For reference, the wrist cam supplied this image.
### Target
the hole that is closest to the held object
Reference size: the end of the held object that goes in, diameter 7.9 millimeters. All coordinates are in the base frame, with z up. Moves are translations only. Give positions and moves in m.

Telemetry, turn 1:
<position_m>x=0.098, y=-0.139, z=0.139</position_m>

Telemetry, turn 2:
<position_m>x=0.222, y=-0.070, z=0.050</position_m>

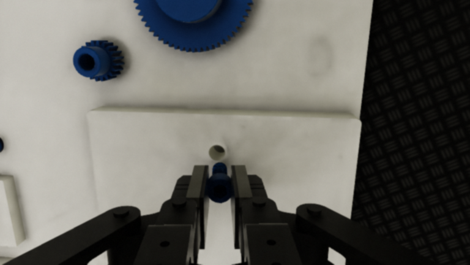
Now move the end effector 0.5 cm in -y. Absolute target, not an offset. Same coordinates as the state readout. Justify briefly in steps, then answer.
Now at x=0.222, y=-0.070, z=0.050
Move by x=0.000, y=-0.005, z=0.000
x: 0.222 + 0.000 = 0.222
y: -0.070 - 0.005 = -0.075
z: 0.050 + 0.000 = 0.050
=> x=0.222, y=-0.075, z=0.050
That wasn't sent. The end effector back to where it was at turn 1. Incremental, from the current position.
x=-0.124, y=-0.069, z=0.089
